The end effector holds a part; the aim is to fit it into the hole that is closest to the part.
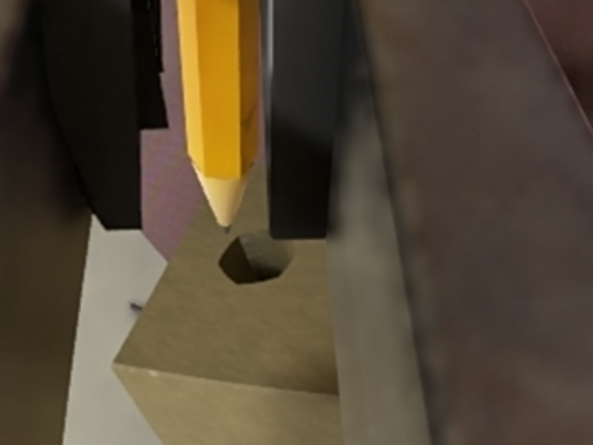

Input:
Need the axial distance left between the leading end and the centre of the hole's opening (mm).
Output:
5.6 mm

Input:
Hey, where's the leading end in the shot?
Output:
(226, 232)

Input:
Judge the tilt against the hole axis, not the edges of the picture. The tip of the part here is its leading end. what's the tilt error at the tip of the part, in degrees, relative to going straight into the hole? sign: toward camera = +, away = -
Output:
-17°

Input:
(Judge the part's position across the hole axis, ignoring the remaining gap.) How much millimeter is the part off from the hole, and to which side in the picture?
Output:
2.5 mm to the left

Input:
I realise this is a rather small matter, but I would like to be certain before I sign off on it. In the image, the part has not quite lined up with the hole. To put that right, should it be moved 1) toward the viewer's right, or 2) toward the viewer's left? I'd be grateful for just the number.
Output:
1

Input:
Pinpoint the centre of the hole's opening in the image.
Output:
(257, 255)

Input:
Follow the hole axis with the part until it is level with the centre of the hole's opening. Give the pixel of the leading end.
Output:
(239, 260)

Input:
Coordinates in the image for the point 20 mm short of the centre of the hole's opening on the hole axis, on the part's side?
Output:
(211, 146)

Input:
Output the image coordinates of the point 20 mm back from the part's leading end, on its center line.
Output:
(222, 138)

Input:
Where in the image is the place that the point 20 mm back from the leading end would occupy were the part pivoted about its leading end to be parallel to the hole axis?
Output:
(176, 116)
